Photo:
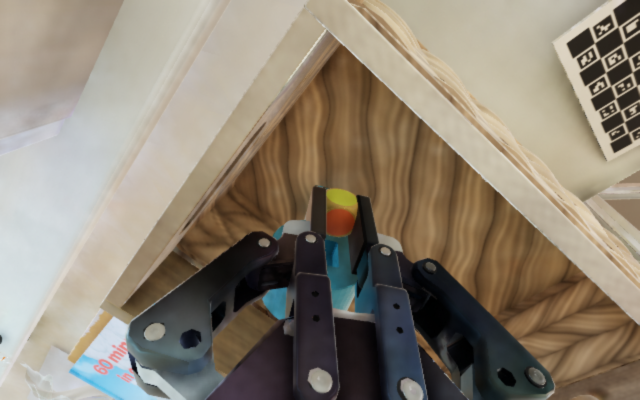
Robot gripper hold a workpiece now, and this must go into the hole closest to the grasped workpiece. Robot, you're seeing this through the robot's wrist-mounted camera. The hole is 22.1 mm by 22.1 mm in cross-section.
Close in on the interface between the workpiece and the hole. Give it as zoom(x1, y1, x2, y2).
zoom(260, 170, 380, 290)
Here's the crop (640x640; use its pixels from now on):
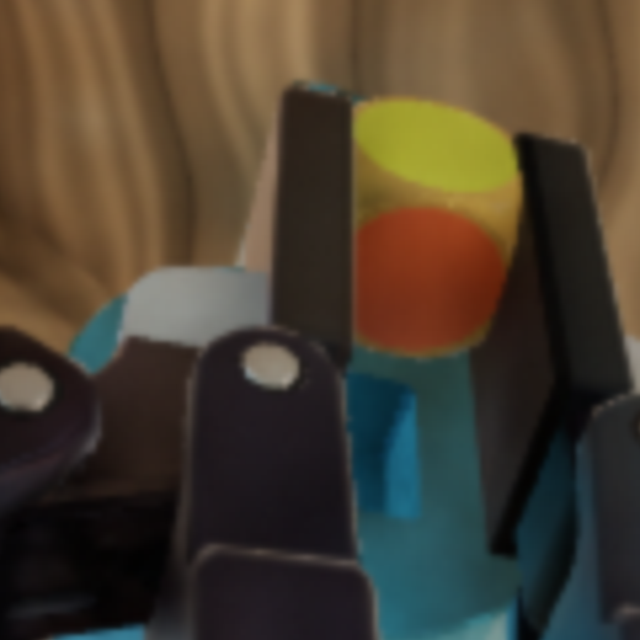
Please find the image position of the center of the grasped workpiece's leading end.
(391, 303)
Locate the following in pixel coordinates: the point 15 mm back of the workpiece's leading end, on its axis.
(425, 180)
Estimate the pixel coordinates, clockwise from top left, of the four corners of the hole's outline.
(227, 342), (415, 385), (420, 522), (213, 476)
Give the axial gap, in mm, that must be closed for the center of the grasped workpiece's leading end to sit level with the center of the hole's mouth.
18.9 mm
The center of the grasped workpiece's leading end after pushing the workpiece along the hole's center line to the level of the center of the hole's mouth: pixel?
(341, 437)
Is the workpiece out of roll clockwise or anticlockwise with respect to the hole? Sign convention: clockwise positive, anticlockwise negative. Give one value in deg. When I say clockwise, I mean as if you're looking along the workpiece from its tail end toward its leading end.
-1
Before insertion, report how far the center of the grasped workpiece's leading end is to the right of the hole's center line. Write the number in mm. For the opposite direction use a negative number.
2.5
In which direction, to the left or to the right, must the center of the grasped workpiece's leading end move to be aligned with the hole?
Left
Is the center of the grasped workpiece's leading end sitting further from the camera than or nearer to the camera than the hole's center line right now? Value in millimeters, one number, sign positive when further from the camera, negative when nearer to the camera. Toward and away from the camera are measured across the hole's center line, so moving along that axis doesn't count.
-0.2
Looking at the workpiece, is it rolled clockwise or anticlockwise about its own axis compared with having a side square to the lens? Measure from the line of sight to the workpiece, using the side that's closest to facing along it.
Anticlockwise
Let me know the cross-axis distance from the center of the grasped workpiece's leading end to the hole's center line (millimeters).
2.5 mm
